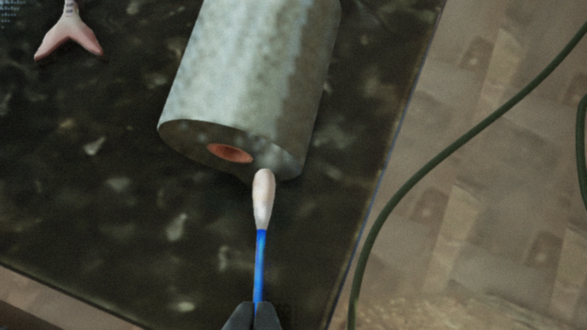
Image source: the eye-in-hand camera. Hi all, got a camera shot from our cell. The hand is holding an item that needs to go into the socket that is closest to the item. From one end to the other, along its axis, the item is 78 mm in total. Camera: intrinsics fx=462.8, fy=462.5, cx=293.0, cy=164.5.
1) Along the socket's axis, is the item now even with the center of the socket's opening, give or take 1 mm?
yes
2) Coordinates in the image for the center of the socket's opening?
(230, 153)
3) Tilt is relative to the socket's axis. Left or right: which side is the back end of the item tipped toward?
Right
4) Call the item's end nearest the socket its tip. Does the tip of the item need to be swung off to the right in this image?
Yes.
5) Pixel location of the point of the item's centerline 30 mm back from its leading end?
(258, 285)
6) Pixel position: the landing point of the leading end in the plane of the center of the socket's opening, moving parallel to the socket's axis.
(265, 166)
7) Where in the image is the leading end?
(264, 169)
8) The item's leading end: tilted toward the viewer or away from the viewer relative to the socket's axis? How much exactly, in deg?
away, 6.9 degrees
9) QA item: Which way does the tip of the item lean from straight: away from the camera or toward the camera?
The tip leans 6.9° away from the camera.
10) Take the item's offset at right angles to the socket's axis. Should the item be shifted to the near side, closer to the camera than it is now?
Yes
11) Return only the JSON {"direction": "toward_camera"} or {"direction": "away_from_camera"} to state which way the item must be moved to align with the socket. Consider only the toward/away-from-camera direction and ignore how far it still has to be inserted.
{"direction": "toward_camera"}
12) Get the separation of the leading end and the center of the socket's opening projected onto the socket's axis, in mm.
0.7 mm
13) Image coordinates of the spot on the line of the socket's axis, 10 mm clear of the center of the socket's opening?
(218, 189)
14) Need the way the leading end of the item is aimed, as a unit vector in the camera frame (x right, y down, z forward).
[0.02, -0.92, 0.40]
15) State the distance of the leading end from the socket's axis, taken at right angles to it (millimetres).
10.2 mm
